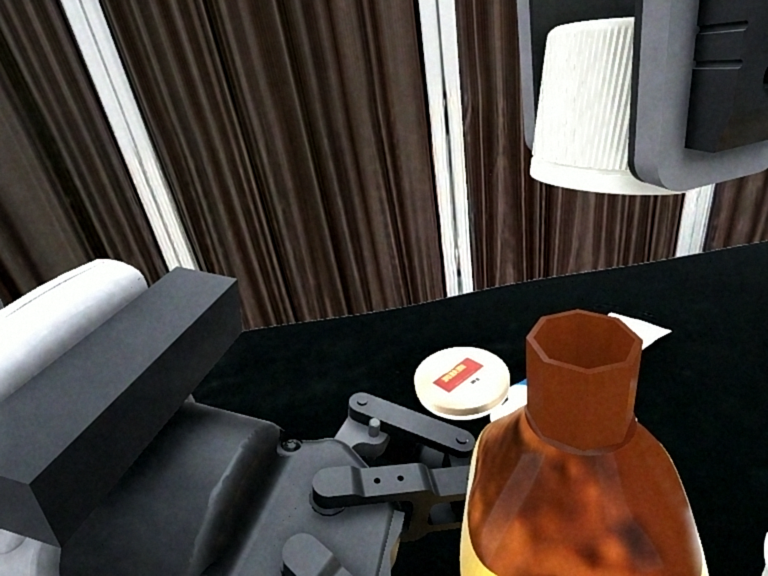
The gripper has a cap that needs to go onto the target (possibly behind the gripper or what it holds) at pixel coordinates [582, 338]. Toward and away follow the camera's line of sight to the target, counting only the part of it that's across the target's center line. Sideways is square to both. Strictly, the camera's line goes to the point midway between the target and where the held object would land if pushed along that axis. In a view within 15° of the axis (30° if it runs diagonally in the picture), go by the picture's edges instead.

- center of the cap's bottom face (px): [609, 178]
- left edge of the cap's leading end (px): [530, 172]
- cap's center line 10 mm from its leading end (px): [620, 122]
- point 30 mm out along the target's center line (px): [590, 207]
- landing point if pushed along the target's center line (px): [598, 325]
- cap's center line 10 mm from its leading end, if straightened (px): [613, 123]
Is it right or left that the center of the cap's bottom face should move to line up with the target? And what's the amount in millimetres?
left, 3.0 mm
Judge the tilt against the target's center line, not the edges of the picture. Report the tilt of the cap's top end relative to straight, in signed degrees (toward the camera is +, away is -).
-8°
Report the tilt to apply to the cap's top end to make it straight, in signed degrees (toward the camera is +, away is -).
+8°
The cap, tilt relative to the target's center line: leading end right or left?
left
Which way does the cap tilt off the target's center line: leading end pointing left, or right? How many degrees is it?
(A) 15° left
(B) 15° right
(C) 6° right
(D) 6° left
D
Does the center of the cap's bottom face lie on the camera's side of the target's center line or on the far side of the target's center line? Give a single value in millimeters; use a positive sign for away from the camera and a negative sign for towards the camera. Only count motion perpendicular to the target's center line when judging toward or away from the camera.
5.5
